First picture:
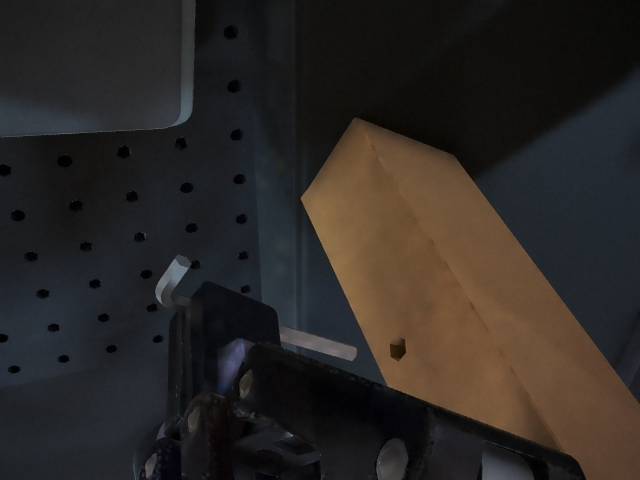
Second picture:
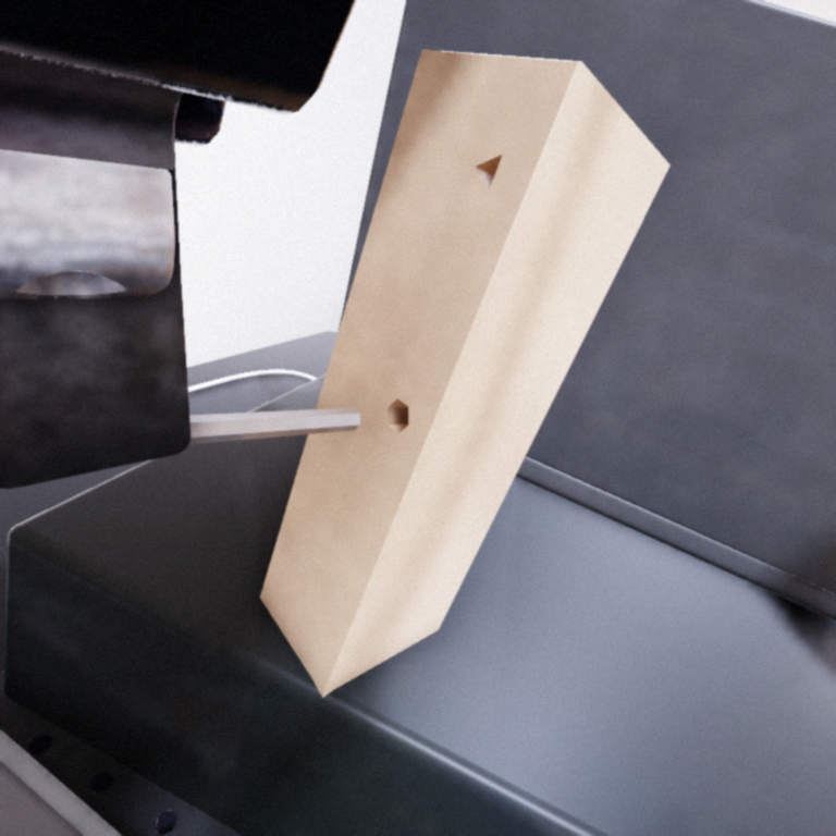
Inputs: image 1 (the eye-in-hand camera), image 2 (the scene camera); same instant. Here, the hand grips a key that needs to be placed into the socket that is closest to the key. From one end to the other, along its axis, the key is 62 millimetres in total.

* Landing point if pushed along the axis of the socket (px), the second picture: (409, 415)
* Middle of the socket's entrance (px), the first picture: (397, 348)

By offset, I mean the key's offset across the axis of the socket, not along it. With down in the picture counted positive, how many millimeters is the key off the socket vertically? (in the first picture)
3.6 mm

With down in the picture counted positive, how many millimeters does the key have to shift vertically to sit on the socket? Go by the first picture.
-3.6 mm
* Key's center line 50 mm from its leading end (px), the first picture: (195, 307)
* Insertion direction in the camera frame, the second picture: [0.68, -0.04, 0.73]

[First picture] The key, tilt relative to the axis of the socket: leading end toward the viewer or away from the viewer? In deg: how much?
Away, 0.8°
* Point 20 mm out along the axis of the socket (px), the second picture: (323, 420)
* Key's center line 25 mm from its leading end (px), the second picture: (222, 427)
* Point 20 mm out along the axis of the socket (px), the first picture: (342, 338)

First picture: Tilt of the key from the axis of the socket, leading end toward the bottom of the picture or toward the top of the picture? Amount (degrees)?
Down, 5.5°

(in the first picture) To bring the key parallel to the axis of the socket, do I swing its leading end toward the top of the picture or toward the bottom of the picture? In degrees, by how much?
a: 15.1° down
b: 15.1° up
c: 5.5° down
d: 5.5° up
d

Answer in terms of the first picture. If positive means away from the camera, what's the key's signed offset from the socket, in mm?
+0.7 mm

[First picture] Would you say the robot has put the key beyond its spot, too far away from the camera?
Yes
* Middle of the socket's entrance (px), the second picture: (397, 416)
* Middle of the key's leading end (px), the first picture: (352, 353)
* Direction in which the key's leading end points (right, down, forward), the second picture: [0.75, -0.05, 0.66]
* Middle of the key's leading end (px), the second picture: (354, 419)
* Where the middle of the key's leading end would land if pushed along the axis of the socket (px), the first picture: (394, 360)
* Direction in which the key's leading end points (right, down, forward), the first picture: [0.78, 0.31, 0.54]
